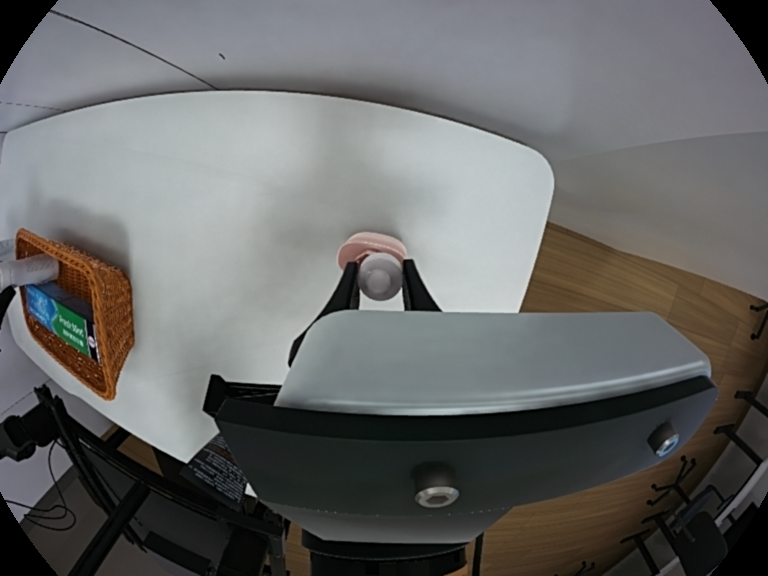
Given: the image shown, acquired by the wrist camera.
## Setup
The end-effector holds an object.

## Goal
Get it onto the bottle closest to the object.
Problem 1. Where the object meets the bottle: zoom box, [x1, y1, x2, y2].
[340, 220, 440, 320]
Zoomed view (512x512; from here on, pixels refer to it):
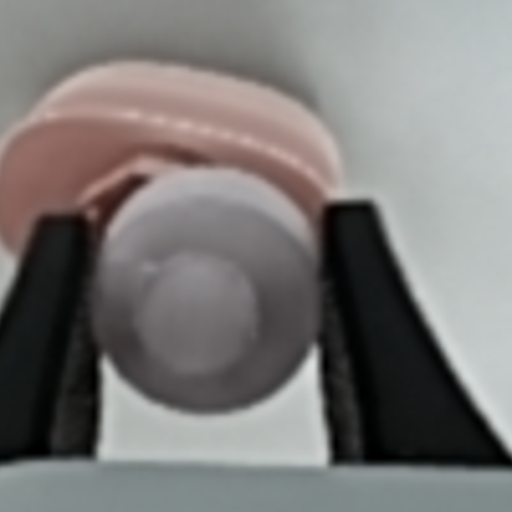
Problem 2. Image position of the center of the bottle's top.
(146, 255)
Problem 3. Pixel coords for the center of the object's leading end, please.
(210, 269)
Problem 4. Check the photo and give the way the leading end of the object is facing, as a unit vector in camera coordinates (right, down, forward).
[0.03, -0.36, 0.93]
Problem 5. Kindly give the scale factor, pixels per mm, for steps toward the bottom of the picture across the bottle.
8.3
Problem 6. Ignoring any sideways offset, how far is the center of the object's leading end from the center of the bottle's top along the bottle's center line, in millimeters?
Unclear from nearly end-on: about 0 to 17 mm. A side view would settle it.
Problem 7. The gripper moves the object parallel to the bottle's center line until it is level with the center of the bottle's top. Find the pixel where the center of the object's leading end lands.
(211, 264)
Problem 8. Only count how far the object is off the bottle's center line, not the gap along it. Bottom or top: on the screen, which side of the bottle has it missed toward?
bottom
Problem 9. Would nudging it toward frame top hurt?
No
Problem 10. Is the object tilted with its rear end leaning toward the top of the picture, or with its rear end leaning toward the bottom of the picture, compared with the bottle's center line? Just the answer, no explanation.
down
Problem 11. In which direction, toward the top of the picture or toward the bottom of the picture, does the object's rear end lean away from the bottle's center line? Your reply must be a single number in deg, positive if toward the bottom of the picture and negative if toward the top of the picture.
6
